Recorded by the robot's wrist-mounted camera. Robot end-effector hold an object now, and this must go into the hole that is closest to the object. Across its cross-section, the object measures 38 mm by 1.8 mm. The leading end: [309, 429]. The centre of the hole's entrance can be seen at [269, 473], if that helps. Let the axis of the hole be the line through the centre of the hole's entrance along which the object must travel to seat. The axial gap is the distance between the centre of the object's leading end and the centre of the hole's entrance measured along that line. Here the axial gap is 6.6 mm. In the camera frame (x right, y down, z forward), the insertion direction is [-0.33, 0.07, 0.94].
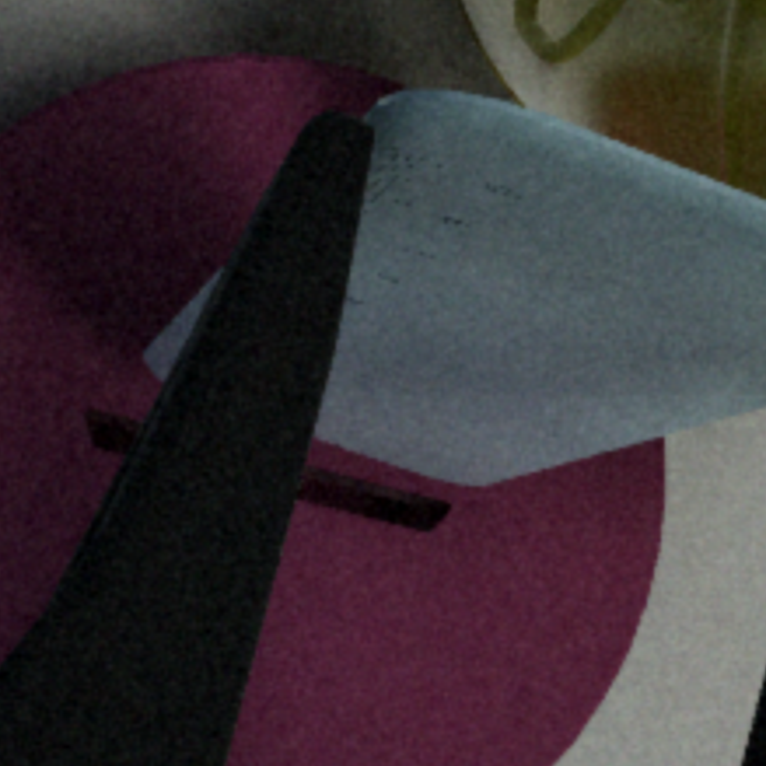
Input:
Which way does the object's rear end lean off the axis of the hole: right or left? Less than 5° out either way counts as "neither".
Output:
neither

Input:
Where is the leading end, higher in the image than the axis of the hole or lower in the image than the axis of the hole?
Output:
Higher

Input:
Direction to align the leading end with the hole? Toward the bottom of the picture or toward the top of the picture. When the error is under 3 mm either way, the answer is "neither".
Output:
Down
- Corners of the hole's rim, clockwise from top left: [87, 407], [449, 503], [441, 537], [77, 442]
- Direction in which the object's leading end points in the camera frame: [-0.32, 0.14, 0.94]

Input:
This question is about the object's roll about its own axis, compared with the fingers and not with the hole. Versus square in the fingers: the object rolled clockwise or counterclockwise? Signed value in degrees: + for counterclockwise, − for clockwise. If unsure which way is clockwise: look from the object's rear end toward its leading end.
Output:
-2

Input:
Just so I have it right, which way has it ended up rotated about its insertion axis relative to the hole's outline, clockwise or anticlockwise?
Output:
Clockwise

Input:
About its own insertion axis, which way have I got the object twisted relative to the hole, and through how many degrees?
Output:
Clockwise, through 4 degrees.
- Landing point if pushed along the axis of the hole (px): [296, 431]

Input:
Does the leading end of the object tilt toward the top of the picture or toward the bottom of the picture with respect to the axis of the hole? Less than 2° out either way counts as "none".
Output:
Down

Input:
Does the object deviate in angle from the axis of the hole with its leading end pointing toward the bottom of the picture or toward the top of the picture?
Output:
Down
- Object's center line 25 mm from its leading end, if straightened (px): [363, 421]
